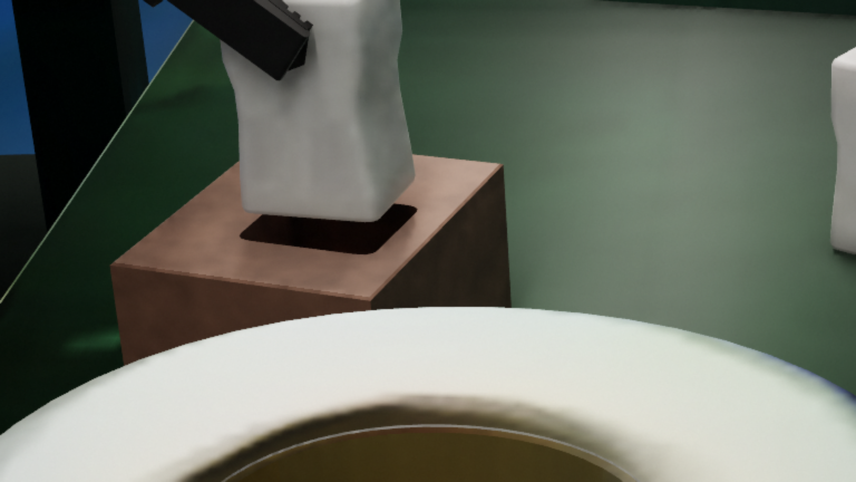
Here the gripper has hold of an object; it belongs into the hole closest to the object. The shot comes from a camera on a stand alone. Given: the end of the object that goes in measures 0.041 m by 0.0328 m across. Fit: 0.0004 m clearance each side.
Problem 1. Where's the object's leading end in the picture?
[330, 197]

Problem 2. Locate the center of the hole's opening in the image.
[328, 222]

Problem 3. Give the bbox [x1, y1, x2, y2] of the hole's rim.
[234, 191, 421, 256]

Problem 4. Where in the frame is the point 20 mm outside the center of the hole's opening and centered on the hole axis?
[322, 156]

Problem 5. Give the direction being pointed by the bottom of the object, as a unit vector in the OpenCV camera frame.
[0.08, 0.91, 0.41]

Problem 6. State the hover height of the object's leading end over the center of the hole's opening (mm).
7.0 mm

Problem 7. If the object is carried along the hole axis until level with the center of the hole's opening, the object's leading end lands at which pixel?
[332, 220]

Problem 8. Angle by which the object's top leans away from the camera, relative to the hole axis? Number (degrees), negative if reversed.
1

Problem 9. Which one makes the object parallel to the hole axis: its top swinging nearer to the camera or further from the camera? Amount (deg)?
Nearer, 1 deg

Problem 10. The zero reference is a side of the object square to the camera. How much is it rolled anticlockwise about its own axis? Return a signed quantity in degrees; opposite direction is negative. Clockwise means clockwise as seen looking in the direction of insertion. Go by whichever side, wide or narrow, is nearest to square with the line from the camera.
-25

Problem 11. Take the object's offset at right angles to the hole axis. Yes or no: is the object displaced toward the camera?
No

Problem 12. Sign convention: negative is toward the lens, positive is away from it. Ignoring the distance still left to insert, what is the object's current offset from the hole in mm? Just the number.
1.4

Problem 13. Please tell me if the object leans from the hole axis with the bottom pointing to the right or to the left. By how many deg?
Right, 1 deg

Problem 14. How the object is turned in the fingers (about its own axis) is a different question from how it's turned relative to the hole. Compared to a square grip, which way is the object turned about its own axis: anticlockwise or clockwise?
Anticlockwise

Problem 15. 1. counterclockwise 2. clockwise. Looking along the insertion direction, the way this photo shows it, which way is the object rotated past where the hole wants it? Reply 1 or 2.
1

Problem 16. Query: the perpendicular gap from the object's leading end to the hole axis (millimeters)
1.7 mm

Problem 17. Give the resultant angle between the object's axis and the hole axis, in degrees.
1 deg
